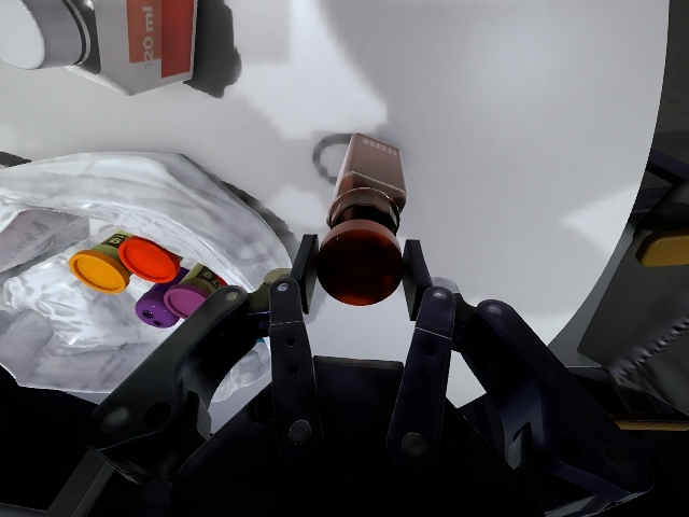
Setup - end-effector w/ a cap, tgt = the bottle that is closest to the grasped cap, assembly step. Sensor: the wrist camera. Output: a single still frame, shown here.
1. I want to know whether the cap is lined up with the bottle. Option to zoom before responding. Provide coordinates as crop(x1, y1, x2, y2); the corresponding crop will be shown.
crop(290, 170, 420, 300)
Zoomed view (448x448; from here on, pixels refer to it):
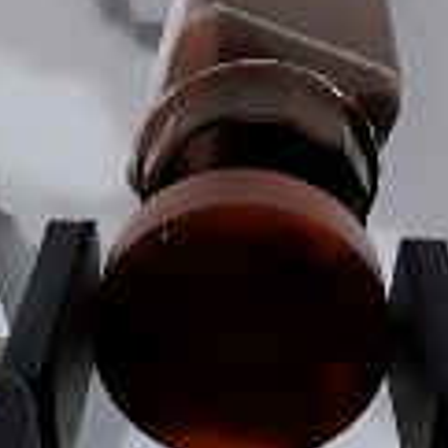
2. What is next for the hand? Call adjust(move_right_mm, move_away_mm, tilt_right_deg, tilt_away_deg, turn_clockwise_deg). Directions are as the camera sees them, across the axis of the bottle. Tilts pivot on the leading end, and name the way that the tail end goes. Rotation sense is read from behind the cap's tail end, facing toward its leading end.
adjust(0.6, -5.8, -1, 12, 0)
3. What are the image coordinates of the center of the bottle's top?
(252, 216)
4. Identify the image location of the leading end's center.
(241, 301)
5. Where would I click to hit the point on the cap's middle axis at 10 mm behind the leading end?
(239, 332)
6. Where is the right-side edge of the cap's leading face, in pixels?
(383, 312)
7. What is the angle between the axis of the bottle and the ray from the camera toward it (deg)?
34°
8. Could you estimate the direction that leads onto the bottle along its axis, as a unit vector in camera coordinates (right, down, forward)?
[0.10, -0.62, 0.77]
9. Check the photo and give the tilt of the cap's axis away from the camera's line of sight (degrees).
27°
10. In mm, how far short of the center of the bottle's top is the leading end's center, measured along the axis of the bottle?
15.2 mm
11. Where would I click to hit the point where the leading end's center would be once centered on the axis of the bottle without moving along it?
(248, 272)
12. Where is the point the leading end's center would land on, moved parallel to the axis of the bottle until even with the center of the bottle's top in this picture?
(246, 244)
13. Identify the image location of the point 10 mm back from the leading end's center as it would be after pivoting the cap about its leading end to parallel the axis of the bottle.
(237, 343)
